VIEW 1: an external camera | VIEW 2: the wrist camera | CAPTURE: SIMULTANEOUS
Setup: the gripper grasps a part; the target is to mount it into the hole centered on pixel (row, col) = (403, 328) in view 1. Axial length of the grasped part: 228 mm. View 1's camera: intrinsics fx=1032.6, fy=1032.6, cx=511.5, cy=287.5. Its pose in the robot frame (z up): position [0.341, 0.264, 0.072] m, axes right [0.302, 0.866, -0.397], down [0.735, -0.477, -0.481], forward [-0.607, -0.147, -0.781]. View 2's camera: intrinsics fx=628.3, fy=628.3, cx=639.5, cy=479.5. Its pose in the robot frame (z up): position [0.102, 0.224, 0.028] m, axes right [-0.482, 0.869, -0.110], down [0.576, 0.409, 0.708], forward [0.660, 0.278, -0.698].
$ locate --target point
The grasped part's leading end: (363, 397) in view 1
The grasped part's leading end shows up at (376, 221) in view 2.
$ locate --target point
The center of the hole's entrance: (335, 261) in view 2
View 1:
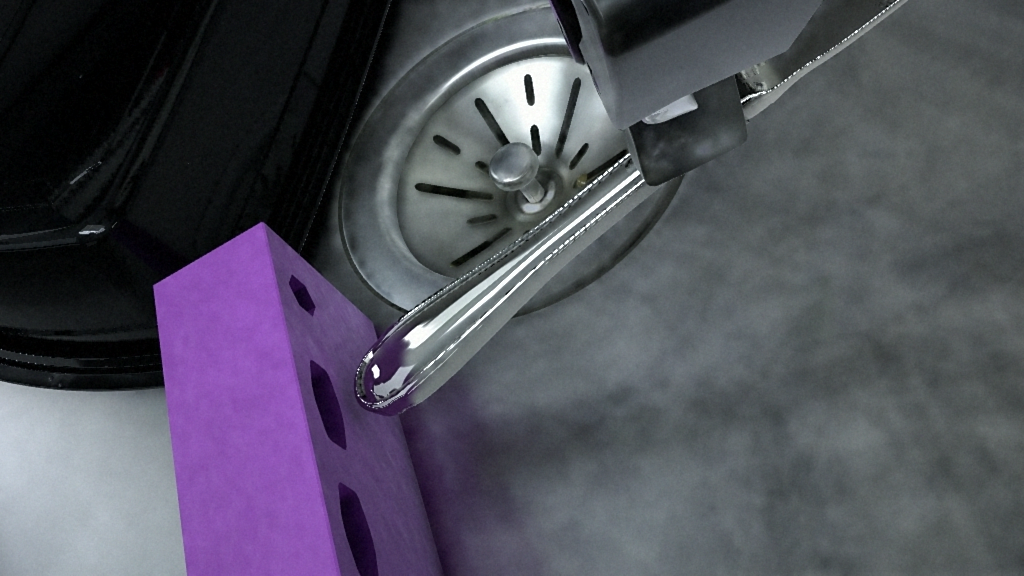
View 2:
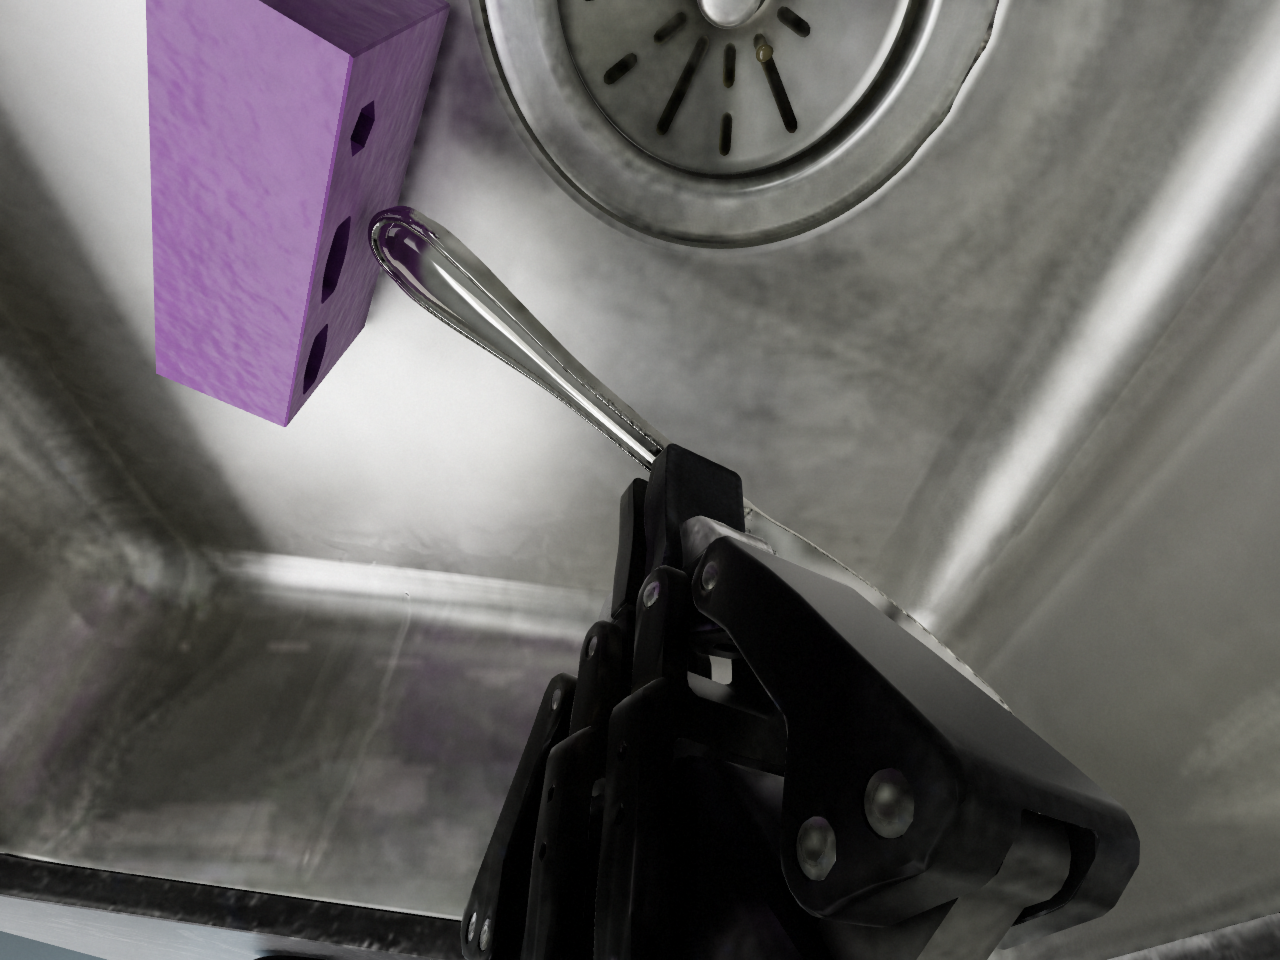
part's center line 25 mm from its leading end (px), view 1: (434, 340)
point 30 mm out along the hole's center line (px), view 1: (441, 341)
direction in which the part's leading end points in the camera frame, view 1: [-0.71, 0.57, 0.41]
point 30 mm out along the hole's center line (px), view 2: (455, 321)
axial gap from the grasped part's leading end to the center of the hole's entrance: 3.0 mm
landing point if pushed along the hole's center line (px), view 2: (364, 215)
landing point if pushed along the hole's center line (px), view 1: (352, 403)
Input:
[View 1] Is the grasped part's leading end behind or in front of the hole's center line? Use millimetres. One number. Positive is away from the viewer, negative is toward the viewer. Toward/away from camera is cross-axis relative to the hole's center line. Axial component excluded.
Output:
14.5
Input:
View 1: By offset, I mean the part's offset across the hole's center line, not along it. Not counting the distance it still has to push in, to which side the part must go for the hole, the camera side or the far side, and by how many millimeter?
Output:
To the camera side, 14.5 mm.
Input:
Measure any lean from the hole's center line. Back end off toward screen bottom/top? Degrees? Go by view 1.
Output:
Toward screen top, 8.8°
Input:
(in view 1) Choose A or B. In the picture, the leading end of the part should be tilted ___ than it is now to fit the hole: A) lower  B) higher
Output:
B
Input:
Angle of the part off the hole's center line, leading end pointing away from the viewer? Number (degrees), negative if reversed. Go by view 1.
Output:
16.1
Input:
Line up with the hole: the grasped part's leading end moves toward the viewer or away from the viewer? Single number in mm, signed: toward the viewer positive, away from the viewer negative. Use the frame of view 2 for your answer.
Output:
6.9
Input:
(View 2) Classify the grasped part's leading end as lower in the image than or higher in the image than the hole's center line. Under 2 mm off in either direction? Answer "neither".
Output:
higher
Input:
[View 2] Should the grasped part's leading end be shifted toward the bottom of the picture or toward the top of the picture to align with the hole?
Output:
down
